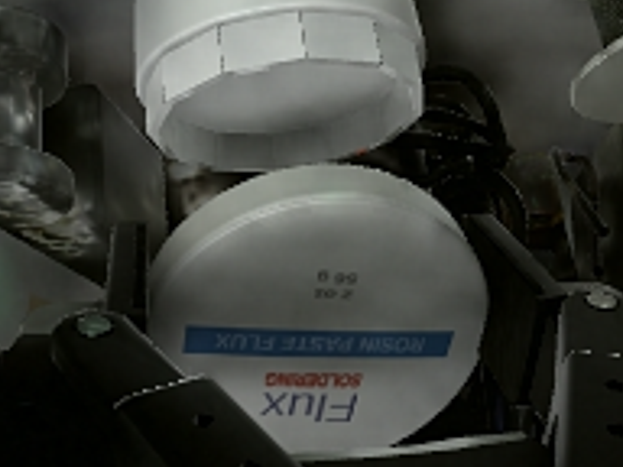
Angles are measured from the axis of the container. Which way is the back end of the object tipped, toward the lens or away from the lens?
Toward the lens
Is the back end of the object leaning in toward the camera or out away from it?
toward
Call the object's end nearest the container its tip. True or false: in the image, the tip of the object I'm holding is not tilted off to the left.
False
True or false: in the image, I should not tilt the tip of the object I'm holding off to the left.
True
